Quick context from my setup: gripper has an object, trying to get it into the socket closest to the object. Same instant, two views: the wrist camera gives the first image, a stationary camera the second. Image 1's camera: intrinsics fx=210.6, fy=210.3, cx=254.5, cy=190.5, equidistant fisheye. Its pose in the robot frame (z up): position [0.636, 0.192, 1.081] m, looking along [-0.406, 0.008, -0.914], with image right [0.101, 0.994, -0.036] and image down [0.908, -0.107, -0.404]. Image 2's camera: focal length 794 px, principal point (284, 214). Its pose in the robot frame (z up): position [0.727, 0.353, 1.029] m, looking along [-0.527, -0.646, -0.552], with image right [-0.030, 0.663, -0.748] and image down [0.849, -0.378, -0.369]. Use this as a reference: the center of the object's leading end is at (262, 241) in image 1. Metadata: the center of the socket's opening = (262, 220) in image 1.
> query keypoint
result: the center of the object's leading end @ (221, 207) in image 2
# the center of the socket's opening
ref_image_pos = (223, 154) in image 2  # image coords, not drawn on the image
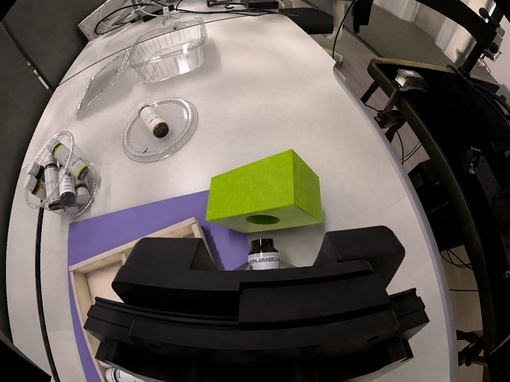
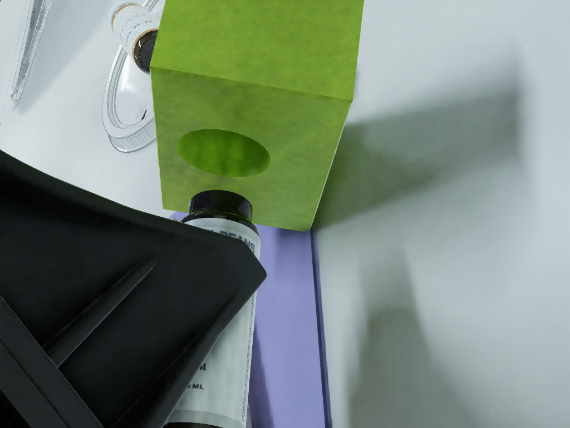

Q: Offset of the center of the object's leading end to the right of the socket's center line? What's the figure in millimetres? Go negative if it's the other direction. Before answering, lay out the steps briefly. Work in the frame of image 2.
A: Leading end at (221, 207), socket at (223, 154)
Gap along the axis ≈ 16.6 mm
Pushed straight in, it lands at (230, 157)
Its miss has a component of 6.9 px right
Scale that way ≈ 3.41 px/mm
Offset = 6.9 / 3.41 = 2.0 mm
Answer: 2.0

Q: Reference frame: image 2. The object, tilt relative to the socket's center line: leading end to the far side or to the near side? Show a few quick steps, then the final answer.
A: Leading end at (221, 207)
50 mm back along its center line: (201, 374)
If it were straight, that would be at (189, 379)
The difference has a component of 5.4 px to the near side
At about 0.88 px/mm, that's 5.4 / 0.88 = 6.1 mm
Its back end leans asin(6.1 / 50) = 7° that way, so its leading end points to the far side
Answer: far side

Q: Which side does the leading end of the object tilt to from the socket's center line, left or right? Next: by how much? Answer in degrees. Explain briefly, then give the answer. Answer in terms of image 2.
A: Leading end at (221, 207)
50 mm back along its center line: (201, 374)
If it were straight, that would be at (189, 379)
The difference has a component of 11.0 px right
At about 3.91 px/mm, that's 11.0 / 3.91 = 2.8 mm
Its back end leans asin(2.8 / 50) = 3° that way, so its leading end points left
Answer: 3 deg left
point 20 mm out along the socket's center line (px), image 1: (261, 244)
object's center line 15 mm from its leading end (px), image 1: (264, 260)
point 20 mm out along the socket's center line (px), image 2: (212, 215)
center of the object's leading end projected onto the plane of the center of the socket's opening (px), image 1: (263, 220)

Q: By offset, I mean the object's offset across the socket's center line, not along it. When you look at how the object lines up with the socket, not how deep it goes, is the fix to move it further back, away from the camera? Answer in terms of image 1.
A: No

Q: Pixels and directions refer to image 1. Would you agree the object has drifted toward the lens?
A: No

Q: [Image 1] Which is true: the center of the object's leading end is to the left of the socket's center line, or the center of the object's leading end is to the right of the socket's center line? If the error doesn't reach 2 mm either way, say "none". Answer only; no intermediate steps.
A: none
